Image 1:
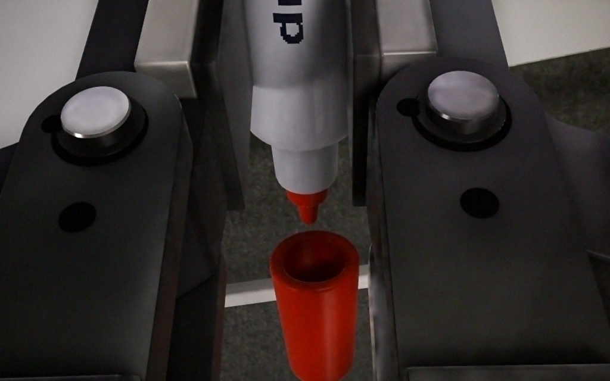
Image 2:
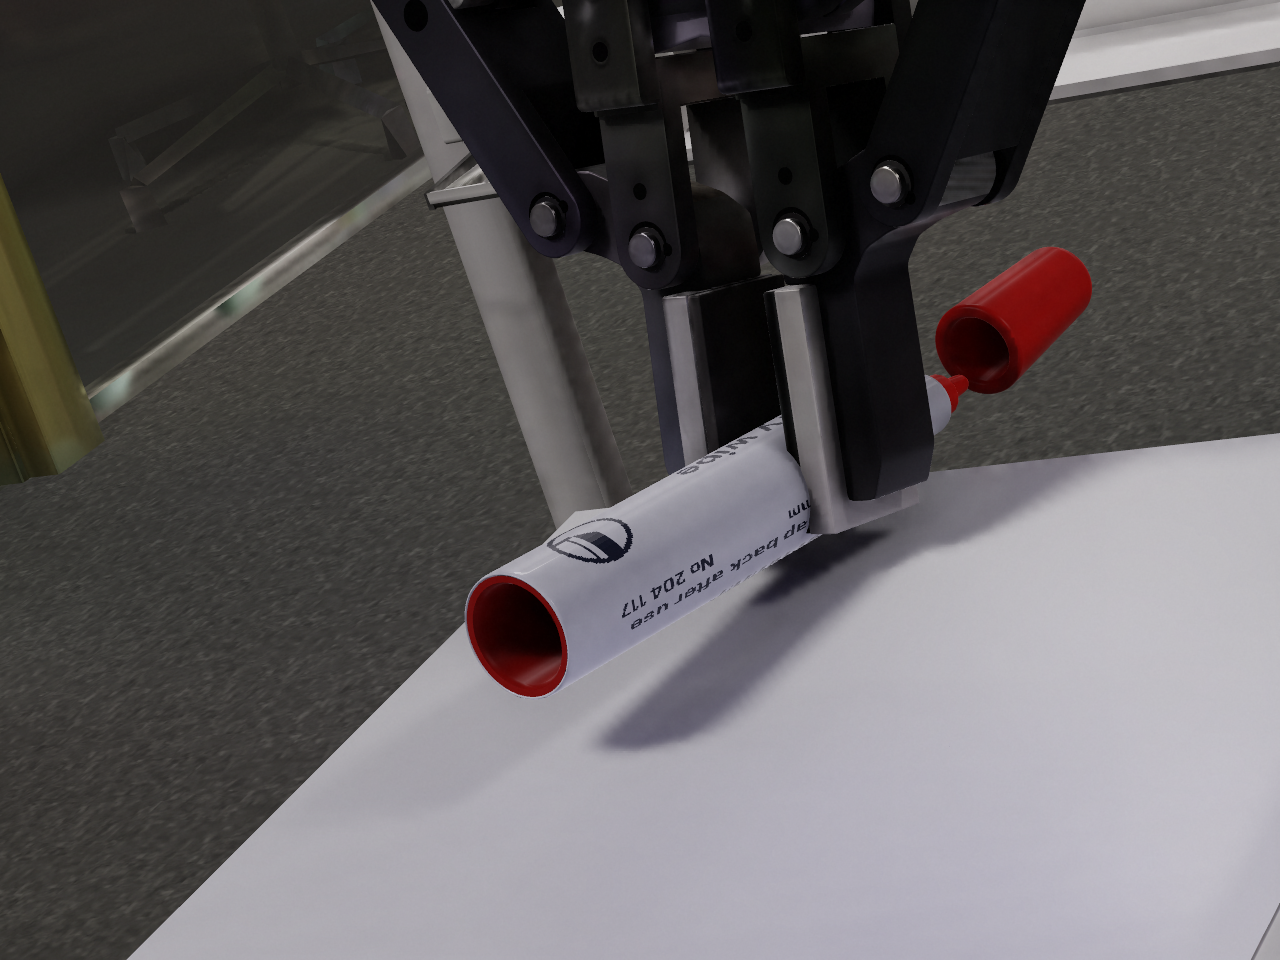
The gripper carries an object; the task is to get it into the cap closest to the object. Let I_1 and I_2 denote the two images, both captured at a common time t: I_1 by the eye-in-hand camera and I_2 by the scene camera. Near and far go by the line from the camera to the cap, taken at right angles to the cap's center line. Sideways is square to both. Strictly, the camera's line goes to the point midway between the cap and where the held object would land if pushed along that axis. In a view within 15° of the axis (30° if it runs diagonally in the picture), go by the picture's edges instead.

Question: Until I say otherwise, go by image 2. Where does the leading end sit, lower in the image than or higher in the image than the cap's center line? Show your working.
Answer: Leading end at [967, 379], cap at [976, 351]
Gap along the axis ≈ 5.2 mm
Pushed straight in, it lands at [983, 365]
Its miss has a component of 15.6 px down in the image
Scale that way ≈ 6.16 px/mm
Offset = 15.6 / 6.16 = 2.5 mm
Answer: Lower
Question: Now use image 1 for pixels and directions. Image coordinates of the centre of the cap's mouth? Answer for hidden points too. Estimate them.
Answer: [314, 257]
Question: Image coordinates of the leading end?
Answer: [309, 225]
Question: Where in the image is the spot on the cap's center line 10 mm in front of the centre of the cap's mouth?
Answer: [311, 213]
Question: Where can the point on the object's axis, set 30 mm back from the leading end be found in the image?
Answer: [301, 83]
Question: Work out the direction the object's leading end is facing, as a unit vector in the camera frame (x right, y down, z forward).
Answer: [0.04, 0.72, 0.70]
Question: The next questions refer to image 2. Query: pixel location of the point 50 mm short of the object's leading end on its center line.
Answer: [789, 480]
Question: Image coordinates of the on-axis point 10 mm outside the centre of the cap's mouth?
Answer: [945, 377]
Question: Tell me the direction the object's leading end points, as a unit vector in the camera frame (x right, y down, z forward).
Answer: [0.61, -0.33, 0.72]
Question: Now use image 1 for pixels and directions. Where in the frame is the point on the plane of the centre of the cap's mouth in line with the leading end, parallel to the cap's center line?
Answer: [311, 247]
